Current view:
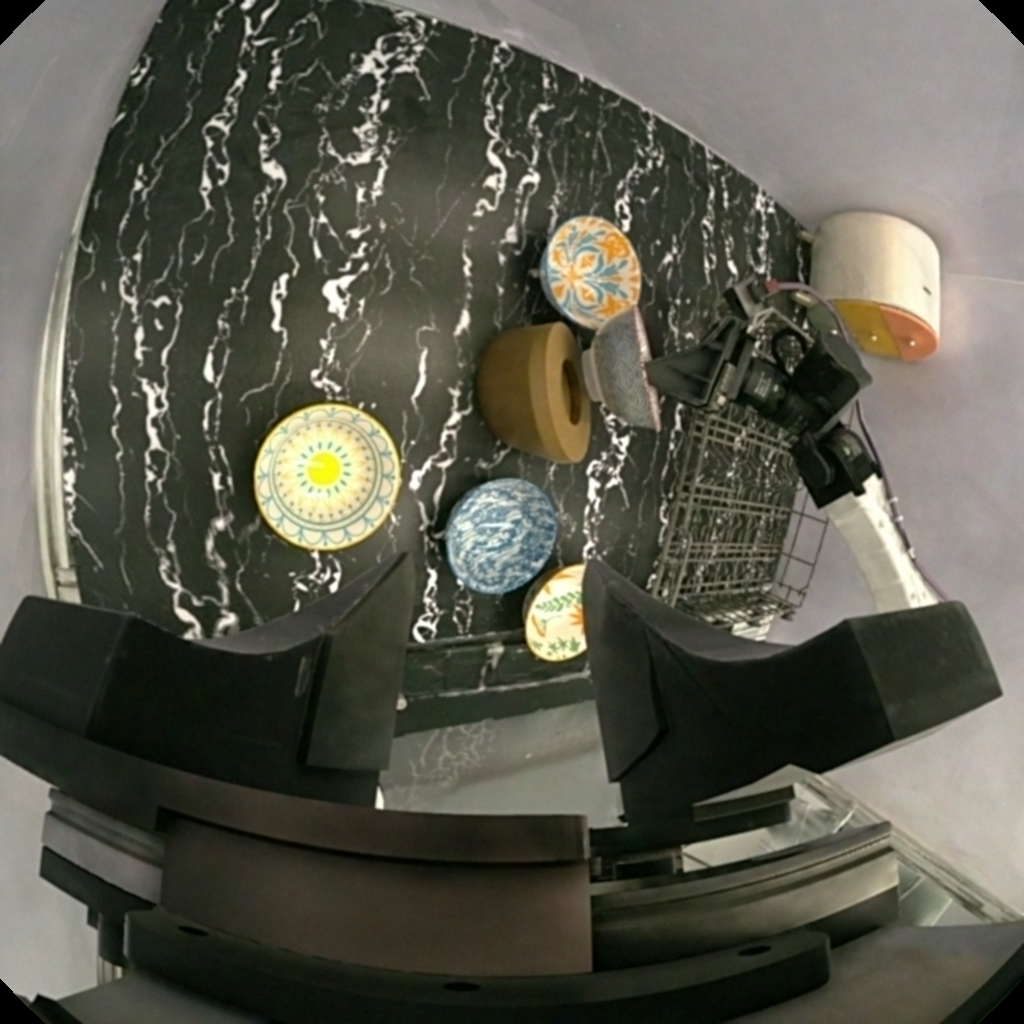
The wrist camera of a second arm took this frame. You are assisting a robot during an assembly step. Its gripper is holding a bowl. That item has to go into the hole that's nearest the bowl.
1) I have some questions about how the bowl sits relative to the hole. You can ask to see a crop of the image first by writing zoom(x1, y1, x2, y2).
zoom(540, 310, 690, 460)
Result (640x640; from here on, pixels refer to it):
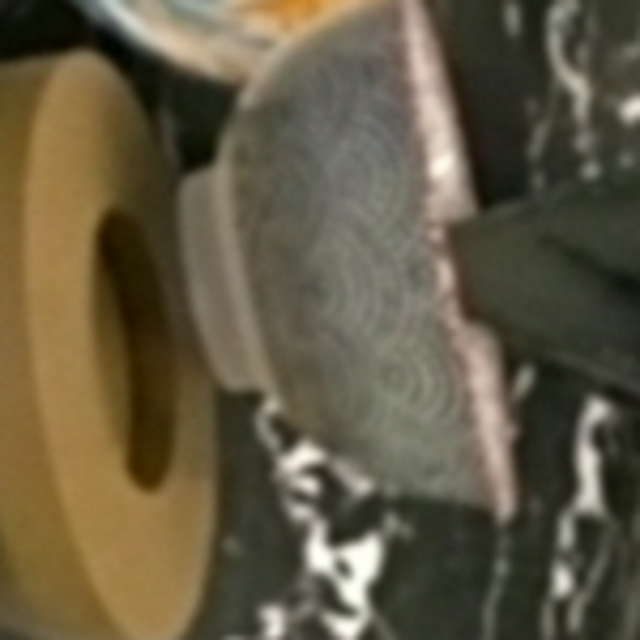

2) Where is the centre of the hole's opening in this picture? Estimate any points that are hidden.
(135, 349)

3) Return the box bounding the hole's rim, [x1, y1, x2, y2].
[87, 204, 177, 493]

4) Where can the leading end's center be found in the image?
(208, 282)

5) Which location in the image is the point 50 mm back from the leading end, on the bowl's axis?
(428, 244)

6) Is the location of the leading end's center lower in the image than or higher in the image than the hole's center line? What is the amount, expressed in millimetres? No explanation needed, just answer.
higher, 12.7 mm

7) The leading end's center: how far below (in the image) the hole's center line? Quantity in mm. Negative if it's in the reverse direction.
-12.7

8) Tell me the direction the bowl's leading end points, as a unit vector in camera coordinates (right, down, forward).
[-0.92, 0.10, 0.38]

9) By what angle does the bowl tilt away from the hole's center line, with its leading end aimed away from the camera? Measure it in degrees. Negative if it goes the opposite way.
-3

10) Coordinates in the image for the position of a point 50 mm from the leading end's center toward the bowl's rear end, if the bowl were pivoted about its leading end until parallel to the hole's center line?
(429, 257)

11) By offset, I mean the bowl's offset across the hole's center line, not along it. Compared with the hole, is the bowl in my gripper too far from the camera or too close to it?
It's too far from the camera.

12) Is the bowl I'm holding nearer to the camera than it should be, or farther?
It's farther than it should be.

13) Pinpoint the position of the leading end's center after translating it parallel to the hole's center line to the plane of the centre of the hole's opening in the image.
(149, 290)

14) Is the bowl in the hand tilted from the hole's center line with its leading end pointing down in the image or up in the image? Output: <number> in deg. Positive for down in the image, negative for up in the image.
3
